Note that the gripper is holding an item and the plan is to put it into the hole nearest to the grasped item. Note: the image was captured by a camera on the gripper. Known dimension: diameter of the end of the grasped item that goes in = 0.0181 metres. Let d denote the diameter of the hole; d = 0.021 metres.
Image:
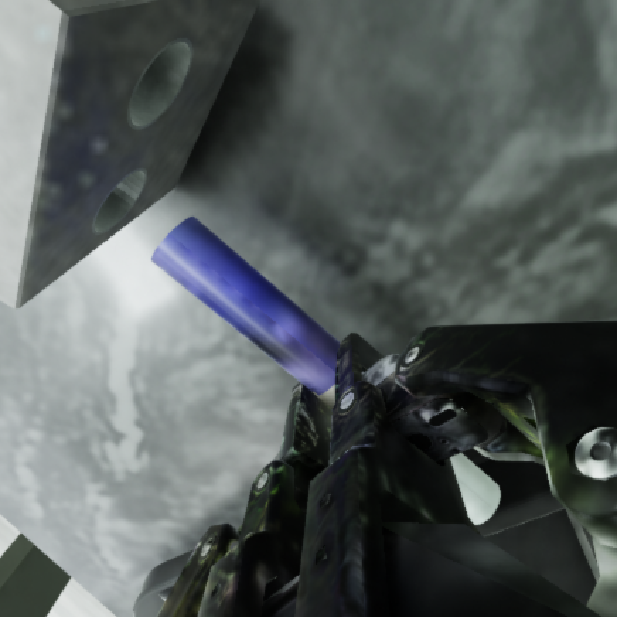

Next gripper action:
Swing the item's rear end 3.9° up in the image and 4.4° away from the camera, pivoting on its leading end. Then guide it straight in.
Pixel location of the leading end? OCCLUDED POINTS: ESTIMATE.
(172, 238)
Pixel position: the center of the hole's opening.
(120, 201)
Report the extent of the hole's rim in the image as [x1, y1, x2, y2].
[94, 171, 145, 232]
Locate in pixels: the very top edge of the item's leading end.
(192, 214)
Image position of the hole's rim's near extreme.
(109, 194)
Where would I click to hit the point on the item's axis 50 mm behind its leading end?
(305, 346)
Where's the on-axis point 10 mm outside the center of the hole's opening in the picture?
(152, 224)
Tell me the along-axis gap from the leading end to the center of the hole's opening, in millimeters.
16.3 mm
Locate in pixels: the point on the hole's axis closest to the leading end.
(172, 238)
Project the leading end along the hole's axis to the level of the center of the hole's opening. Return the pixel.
(120, 201)
